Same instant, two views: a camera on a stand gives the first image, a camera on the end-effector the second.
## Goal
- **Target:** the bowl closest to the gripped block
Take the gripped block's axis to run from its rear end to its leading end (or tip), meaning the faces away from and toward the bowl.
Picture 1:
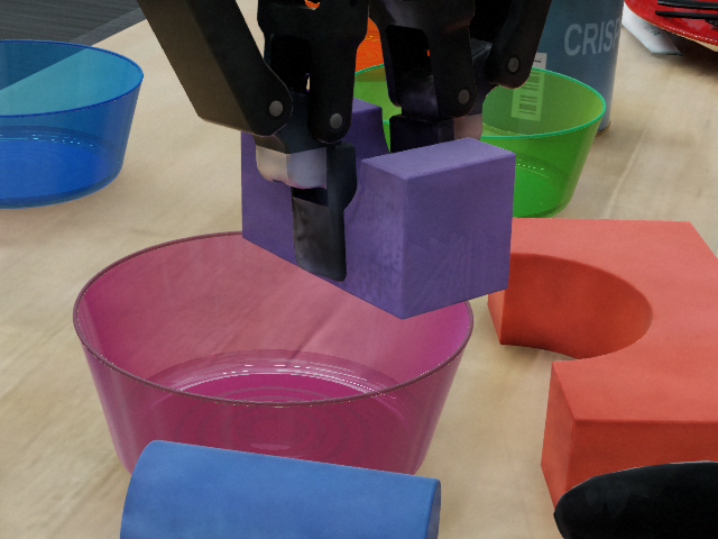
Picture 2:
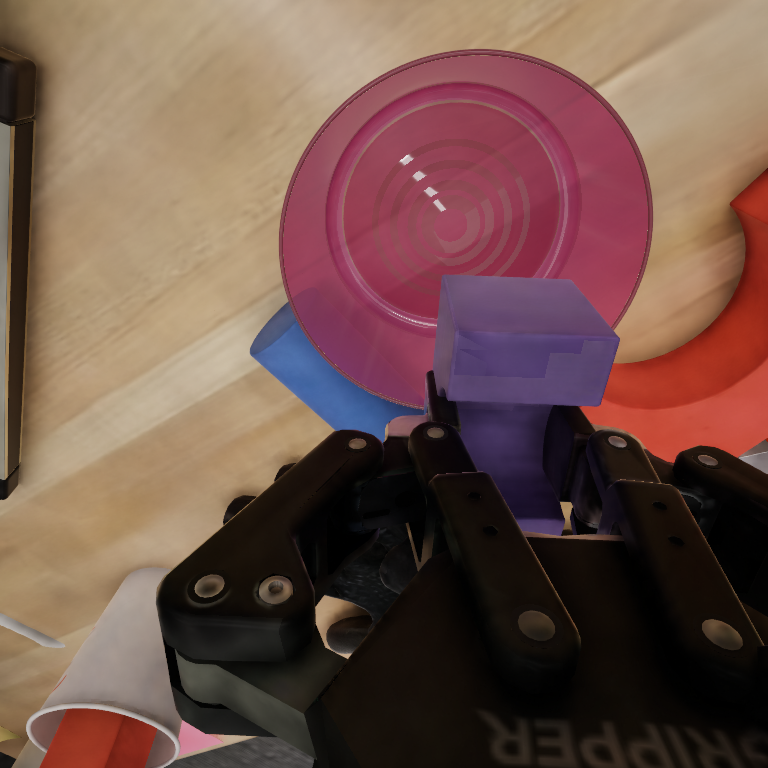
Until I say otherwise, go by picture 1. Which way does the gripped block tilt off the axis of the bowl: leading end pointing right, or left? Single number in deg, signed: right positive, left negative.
1
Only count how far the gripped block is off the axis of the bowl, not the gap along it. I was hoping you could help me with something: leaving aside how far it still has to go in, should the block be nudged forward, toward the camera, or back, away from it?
back
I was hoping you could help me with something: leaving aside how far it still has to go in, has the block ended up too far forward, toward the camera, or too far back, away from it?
forward
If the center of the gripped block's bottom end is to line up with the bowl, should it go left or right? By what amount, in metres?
0.0269 m left
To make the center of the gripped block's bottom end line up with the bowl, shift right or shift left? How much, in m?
0.0269 m left
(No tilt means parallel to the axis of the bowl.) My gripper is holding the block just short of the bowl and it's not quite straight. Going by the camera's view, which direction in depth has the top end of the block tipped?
Away from the camera
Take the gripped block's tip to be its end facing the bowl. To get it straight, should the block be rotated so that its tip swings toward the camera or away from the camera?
Away from the camera
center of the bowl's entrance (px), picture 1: (275, 305)
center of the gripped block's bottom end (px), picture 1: (369, 263)
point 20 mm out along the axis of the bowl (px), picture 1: (276, 244)
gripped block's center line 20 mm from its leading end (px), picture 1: (370, 195)
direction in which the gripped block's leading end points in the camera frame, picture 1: [-0.02, 0.93, 0.37]
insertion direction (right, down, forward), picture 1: [-0.04, 0.91, 0.41]
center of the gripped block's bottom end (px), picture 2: (488, 387)
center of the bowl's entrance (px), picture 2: (461, 265)
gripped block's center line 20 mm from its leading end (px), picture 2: (498, 424)
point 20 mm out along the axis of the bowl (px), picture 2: (468, 291)
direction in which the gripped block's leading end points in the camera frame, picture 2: [0.01, -0.52, 0.86]
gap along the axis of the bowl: 0.0235 m
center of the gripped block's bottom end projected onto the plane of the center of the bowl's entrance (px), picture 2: (478, 351)
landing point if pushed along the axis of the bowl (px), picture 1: (365, 338)
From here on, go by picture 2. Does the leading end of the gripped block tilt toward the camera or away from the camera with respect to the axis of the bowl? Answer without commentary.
away
